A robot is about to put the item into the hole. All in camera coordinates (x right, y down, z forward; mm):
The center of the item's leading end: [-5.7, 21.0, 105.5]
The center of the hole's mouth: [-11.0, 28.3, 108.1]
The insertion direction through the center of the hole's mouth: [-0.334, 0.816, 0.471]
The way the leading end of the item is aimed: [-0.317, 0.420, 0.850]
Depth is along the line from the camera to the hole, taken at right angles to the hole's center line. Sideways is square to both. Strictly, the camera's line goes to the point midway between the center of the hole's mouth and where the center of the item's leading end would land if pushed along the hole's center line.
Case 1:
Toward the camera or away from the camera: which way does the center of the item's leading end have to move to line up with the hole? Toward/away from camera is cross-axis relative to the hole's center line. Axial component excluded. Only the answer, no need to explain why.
Toward

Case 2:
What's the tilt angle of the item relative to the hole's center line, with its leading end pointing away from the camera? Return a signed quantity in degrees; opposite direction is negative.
30.9

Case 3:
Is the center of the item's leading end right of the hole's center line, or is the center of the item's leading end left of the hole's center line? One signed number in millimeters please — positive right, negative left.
2.1
